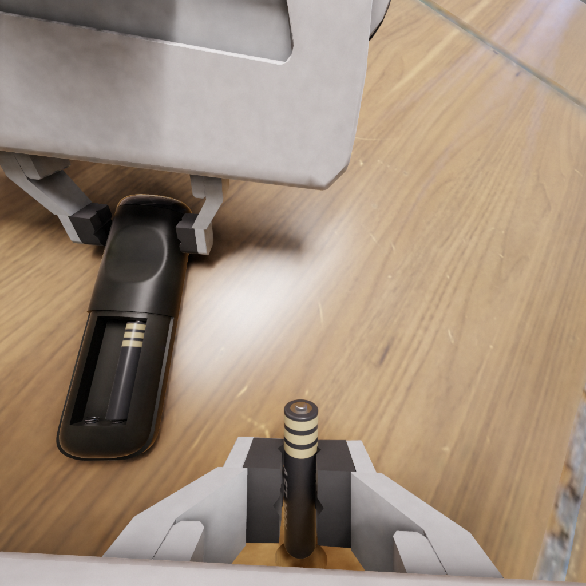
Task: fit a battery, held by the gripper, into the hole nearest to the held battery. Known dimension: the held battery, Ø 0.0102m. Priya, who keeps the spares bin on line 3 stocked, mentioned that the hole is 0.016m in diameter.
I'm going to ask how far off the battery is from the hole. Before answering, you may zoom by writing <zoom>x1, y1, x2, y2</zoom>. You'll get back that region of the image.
<zoom>250, 376, 460, 586</zoom>
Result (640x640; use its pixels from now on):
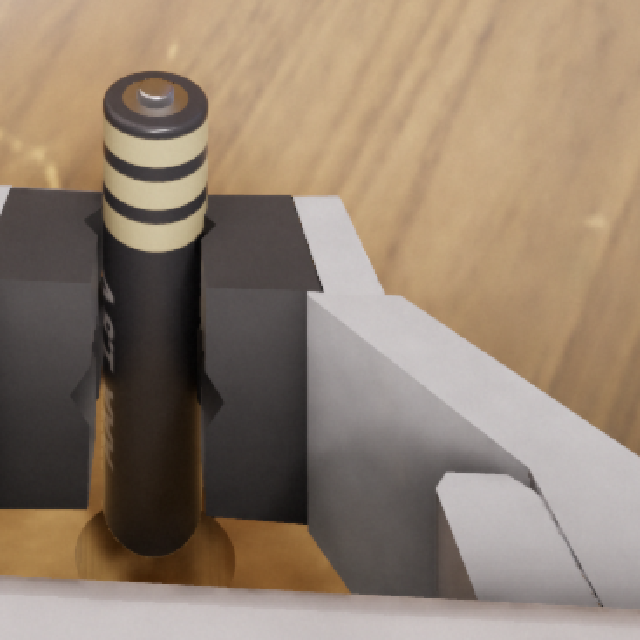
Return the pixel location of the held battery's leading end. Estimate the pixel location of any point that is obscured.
[151, 501]
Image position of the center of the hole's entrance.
[155, 551]
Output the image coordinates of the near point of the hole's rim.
[154, 619]
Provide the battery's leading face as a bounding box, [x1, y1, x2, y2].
[102, 449, 201, 561]
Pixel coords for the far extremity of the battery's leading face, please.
[152, 449]
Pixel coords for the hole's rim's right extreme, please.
[235, 555]
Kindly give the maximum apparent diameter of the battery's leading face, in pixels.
112 px
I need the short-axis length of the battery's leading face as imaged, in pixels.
99 px
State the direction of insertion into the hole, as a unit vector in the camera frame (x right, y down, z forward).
[-0.02, 0.96, -0.29]
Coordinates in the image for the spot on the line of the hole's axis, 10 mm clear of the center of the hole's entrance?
[155, 429]
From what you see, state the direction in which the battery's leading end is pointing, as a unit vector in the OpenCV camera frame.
[0.00, 1.00, 0.10]
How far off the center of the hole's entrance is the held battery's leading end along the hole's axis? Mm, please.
3.9 mm
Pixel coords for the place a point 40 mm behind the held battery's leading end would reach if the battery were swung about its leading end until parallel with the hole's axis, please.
[154, 76]
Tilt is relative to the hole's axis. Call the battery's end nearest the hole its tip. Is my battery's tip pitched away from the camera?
Yes.
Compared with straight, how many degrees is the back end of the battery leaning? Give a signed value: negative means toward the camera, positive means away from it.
-22°
